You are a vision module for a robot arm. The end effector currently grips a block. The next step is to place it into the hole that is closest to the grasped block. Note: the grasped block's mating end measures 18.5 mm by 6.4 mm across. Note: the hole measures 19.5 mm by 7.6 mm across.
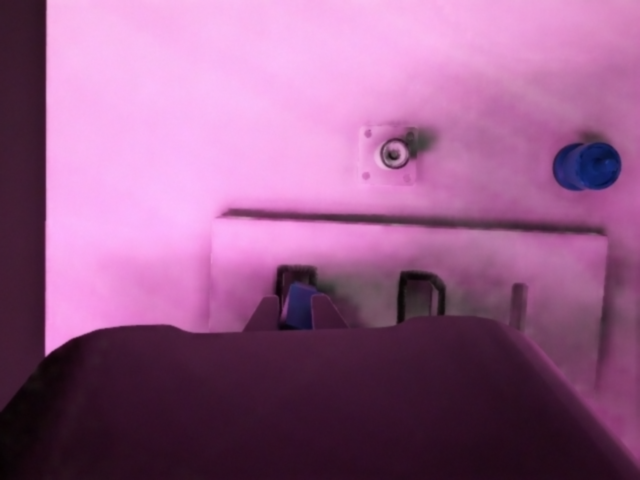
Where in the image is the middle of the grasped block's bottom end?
[295, 312]
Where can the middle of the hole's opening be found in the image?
[294, 305]
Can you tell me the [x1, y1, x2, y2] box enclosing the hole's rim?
[280, 271, 309, 338]
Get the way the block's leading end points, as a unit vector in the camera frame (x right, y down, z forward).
[-0.04, -0.20, 0.98]
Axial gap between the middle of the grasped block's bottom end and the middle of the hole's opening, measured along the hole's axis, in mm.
Can't tell exactly when looking along the axis: roughly 0 to 4 mm. A side view would settle it.
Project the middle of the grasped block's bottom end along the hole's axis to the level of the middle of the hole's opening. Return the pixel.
[295, 311]
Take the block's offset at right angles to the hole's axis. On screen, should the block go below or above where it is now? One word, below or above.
above
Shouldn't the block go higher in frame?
Yes
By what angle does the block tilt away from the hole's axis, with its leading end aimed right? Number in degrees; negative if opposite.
-1
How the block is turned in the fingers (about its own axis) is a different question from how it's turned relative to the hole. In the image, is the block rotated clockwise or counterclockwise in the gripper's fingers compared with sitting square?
clockwise
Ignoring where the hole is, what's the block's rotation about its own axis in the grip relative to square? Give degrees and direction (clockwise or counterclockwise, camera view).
19° clockwise
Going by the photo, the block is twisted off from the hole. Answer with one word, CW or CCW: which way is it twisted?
CW
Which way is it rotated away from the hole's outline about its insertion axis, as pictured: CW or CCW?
CW
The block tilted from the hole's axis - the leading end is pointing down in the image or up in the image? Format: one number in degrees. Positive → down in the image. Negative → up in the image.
-6
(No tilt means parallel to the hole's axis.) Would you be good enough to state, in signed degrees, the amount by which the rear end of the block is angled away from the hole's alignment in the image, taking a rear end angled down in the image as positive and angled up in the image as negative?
+6°
